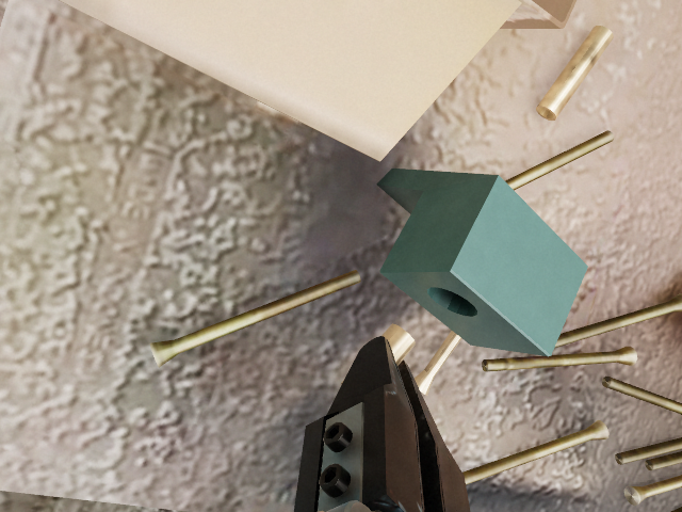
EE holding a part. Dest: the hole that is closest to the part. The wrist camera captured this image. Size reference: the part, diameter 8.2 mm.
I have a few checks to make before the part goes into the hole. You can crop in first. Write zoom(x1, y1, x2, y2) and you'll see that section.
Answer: zoom(340, 260, 530, 450)
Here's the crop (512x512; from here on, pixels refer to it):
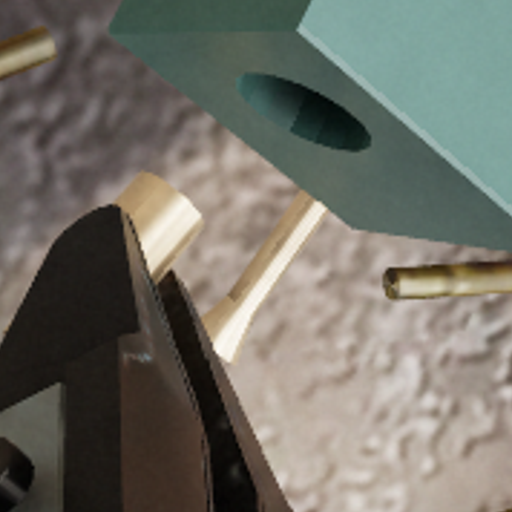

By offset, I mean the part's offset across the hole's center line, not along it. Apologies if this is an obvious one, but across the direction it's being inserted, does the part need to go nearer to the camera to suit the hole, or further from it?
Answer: nearer

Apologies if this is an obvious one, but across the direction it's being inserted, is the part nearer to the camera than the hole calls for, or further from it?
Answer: further

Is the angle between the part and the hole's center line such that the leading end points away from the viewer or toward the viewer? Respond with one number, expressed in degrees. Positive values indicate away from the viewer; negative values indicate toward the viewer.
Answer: +2

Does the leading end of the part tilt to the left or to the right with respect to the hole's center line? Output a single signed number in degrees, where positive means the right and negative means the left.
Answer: +12

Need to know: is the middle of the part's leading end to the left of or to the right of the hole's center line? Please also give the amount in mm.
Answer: Left, 7.5 mm

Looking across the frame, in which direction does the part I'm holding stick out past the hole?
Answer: To the left.
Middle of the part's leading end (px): (170, 200)
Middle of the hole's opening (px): (302, 112)
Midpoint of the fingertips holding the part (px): (118, 236)
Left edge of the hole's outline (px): (235, 79)
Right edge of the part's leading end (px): (204, 227)
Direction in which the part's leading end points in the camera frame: [0.65, -0.69, 0.30]
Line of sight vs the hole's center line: 71 degrees
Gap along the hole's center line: 11.2 mm
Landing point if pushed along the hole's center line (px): (219, 105)
